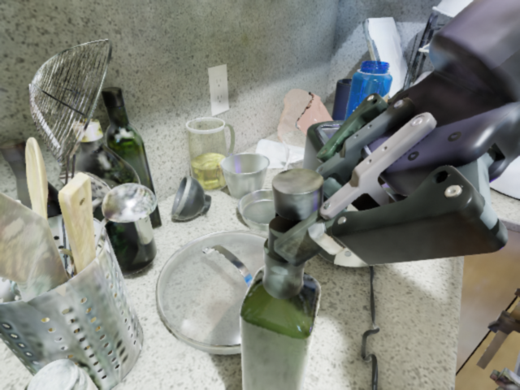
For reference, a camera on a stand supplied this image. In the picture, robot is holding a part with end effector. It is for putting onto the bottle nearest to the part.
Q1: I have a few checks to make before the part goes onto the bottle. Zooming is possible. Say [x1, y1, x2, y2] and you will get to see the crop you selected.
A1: [240, 160, 340, 260]
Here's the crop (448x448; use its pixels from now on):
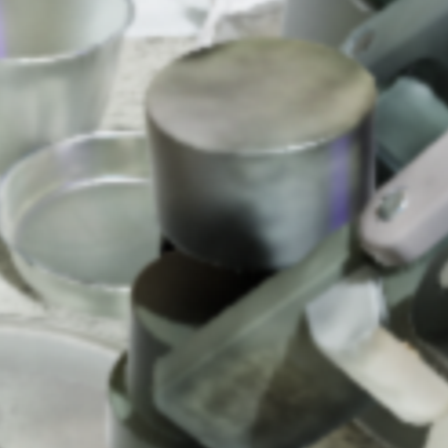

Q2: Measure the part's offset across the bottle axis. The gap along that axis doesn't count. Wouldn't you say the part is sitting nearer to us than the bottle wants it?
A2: No
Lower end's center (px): (262, 208)
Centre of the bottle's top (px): (215, 296)
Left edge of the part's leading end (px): (155, 207)
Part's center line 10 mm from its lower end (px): (260, 147)
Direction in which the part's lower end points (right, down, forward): [0.10, 0.84, 0.53]
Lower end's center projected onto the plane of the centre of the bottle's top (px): (253, 293)
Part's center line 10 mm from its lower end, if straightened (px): (269, 147)
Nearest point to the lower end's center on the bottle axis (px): (222, 210)
